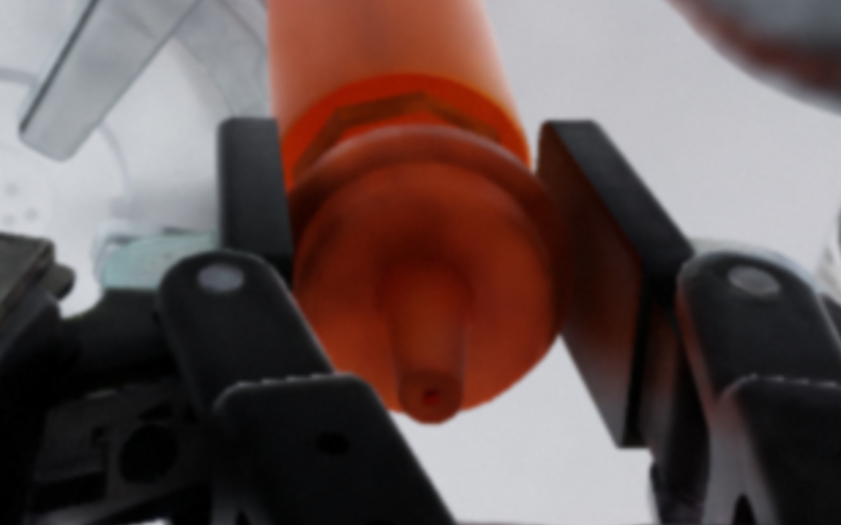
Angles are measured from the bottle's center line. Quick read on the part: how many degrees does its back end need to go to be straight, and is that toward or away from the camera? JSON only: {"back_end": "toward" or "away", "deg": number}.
{"back_end": "away", "deg": 13}
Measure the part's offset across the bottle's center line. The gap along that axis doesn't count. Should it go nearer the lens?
No
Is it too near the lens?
Yes
